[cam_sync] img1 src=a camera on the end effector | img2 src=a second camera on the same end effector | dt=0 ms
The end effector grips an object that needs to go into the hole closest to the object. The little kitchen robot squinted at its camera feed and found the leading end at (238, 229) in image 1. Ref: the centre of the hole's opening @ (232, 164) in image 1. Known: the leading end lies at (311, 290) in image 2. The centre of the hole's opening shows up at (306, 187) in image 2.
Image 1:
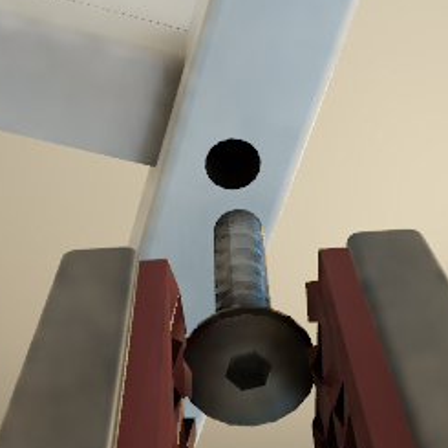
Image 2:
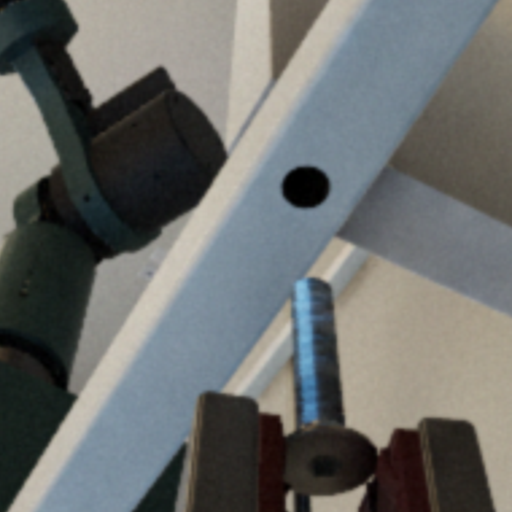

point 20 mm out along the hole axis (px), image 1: (242, 255)
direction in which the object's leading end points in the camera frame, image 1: [-0.03, -0.48, 0.88]
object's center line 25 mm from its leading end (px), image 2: (323, 459)
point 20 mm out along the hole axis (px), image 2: (313, 272)
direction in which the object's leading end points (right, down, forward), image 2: [-0.06, -0.46, 0.89]
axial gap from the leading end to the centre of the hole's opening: 20 mm
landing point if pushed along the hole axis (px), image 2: (303, 205)
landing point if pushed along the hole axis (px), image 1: (229, 142)
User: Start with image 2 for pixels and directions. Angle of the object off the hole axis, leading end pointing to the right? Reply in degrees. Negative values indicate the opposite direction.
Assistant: 1
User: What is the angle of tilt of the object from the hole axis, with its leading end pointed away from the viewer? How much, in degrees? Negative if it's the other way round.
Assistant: -6
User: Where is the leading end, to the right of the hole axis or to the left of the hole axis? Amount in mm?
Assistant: 0 mm
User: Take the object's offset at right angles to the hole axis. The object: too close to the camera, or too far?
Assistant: Too far
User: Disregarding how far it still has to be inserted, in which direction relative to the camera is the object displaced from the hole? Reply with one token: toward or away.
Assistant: away
